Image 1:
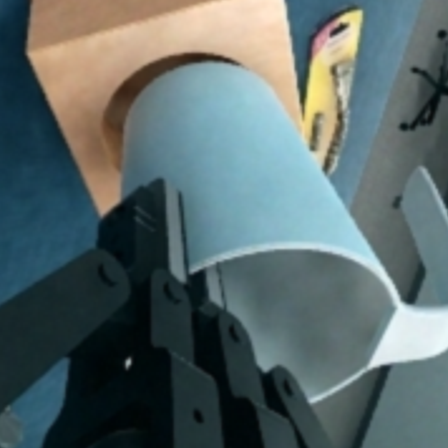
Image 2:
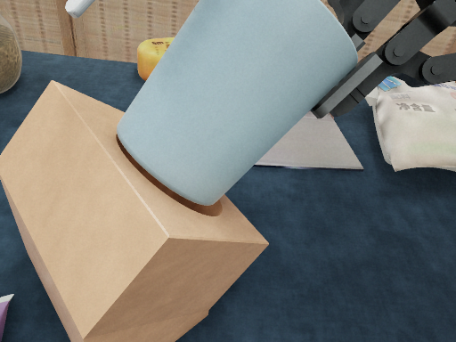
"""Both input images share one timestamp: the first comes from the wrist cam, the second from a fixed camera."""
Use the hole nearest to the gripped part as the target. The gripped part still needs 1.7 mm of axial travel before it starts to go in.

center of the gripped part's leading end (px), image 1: [203, 127]
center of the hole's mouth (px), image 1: [188, 127]
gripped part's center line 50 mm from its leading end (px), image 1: [225, 213]
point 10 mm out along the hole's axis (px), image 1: [192, 142]
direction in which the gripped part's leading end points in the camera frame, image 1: [-0.17, -0.56, 0.81]
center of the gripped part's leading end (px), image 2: [166, 165]
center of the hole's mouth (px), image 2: [172, 171]
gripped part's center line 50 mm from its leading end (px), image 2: [226, 93]
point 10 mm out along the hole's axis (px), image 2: [183, 157]
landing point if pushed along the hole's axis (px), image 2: [164, 168]
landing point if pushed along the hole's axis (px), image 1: [202, 125]
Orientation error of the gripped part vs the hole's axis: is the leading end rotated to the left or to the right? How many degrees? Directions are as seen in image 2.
left, 1°
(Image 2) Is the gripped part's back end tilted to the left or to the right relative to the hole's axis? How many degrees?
right, 1°
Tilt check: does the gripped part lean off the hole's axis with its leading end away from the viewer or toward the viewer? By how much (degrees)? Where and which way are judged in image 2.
toward, 2°
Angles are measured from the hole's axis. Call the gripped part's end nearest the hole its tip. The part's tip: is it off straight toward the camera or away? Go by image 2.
Toward, by 2°.
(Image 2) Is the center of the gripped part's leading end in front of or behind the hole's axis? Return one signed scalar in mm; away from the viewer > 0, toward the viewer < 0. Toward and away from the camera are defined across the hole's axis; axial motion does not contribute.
-4.4
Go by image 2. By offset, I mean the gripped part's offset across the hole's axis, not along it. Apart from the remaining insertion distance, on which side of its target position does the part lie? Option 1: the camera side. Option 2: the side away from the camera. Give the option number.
1
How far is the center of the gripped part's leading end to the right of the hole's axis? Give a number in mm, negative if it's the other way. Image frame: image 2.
-4.3
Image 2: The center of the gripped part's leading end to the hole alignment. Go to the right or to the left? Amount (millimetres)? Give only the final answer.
right, 4.3 mm
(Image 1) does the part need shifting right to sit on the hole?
no
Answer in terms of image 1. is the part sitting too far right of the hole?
yes
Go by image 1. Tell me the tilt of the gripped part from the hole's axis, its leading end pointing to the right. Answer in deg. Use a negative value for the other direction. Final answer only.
+2
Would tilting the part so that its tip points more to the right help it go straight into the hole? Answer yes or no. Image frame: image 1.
no
